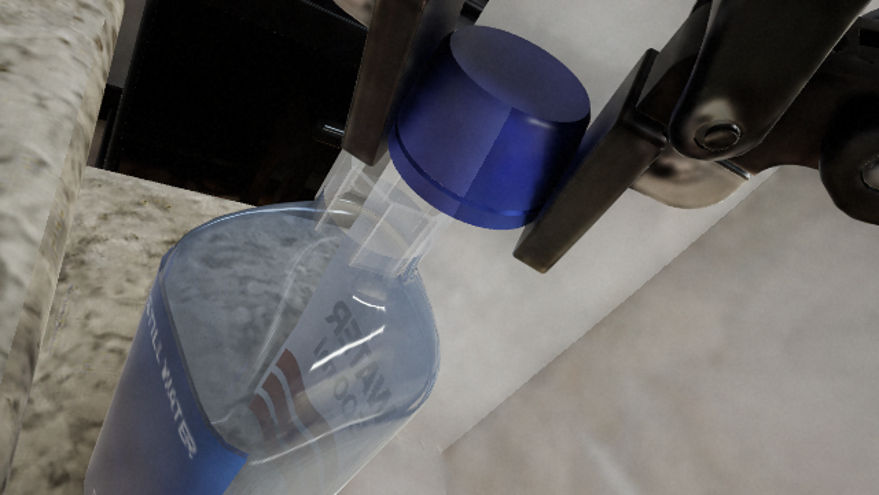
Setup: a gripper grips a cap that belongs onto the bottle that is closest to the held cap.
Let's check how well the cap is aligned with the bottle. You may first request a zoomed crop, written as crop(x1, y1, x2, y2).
crop(290, 0, 650, 360)
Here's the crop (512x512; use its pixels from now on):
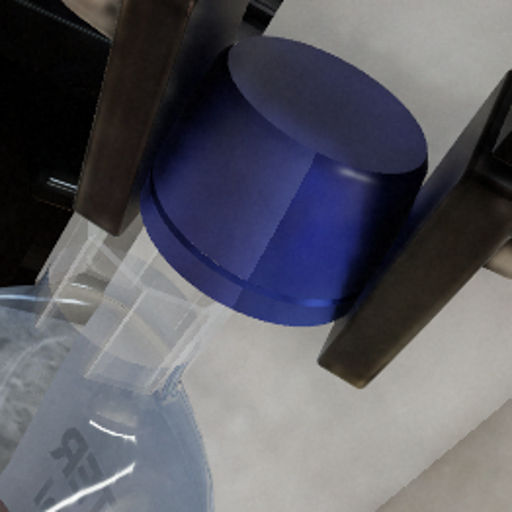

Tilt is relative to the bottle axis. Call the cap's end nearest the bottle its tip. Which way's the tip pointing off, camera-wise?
Away from the camera.
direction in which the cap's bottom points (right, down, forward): [-0.37, 0.63, 0.68]
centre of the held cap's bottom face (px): (252, 240)
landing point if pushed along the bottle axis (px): (214, 290)
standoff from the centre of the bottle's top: 9.4 mm

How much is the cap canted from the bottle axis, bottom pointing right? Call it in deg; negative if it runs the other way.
7

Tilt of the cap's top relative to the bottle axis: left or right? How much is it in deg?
7 degrees left
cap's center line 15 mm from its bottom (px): (304, 147)

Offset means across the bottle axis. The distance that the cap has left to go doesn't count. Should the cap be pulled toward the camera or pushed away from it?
pushed

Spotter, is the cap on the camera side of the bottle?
Yes
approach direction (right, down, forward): [-0.53, 0.65, 0.55]
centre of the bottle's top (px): (166, 245)

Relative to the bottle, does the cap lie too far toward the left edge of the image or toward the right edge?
It lies too far toward the right edge.

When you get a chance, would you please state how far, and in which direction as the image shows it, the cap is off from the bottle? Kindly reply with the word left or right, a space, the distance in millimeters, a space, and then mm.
right 9.0 mm
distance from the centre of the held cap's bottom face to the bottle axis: 9.3 mm
